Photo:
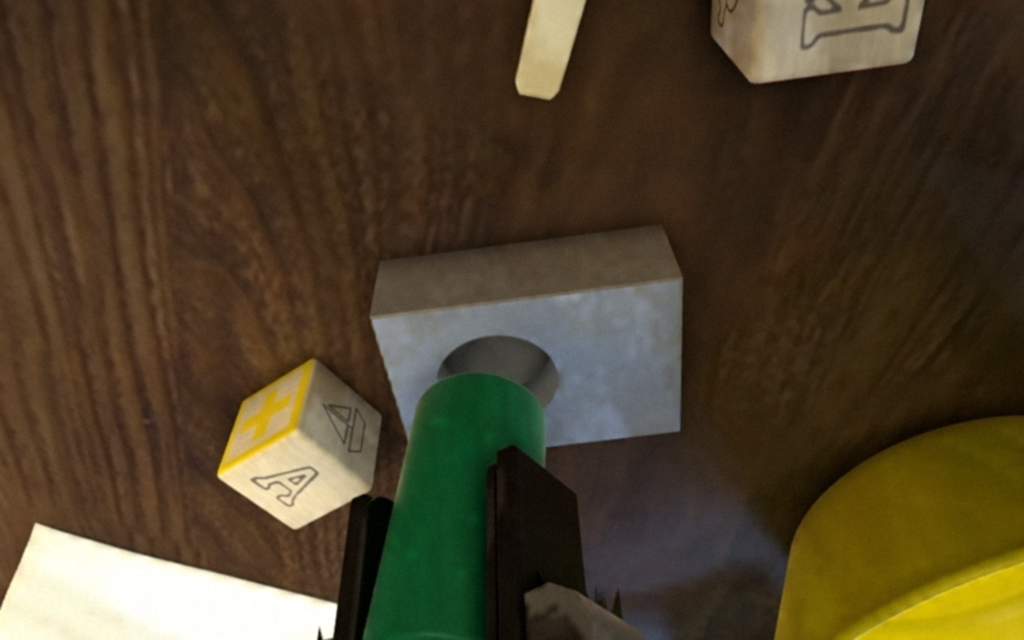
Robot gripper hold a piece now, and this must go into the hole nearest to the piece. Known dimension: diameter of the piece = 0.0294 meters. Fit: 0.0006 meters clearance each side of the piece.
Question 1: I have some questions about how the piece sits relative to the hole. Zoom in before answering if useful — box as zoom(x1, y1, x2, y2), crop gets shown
zoom(190, 150, 680, 640)
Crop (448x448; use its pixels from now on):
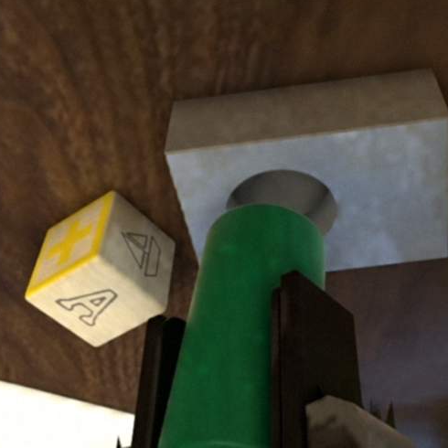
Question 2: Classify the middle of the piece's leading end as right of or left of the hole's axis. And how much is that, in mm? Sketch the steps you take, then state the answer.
Leading end at (266, 245), hole at (281, 212)
Gap along the axis ≈ 19.4 mm
Pushed straight in, it lands at (265, 194)
Its miss has a component of 15.1 px left
Scale that way ≈ 3.69 px/mm
Offset = 15.1 / 3.69 = 4.1 mm
So: Left, 4.1 mm
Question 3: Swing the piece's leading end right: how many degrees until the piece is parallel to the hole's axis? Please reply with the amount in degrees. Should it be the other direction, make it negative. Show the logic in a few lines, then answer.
Leading end at (266, 245)
50 mm back along its center line: (240, 439)
If it were straight, that would be at (268, 436)
The difference has a component of 28.1 px left
At about 5.35 px/mm, that's 28.1 / 5.35 = 5.3 mm
Its back end leans asin(5.3 / 50) = 6° that way, so its leading end points right
So: -6
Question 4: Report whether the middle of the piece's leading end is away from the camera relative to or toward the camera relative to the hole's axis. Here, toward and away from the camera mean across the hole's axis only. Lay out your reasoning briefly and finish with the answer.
Leading end at (266, 245), hole at (281, 212)
Gap along the axis ≈ 19.4 mm
Pushed straight in, it lands at (265, 194)
Its miss has a component of 19.3 px toward the camera
Scale that way ≈ 2.77 px/mm
Offset = 19.3 / 2.77 = 7.0 mm
So: Toward
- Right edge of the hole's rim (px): (336, 211)
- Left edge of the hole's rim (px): (225, 214)
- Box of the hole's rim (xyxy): [225, 169, 336, 252]
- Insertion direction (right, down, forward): [-0.04, -0.61, 0.79]
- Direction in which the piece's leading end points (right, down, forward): [0.06, -0.62, 0.78]
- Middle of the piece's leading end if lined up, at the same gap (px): (283, 265)
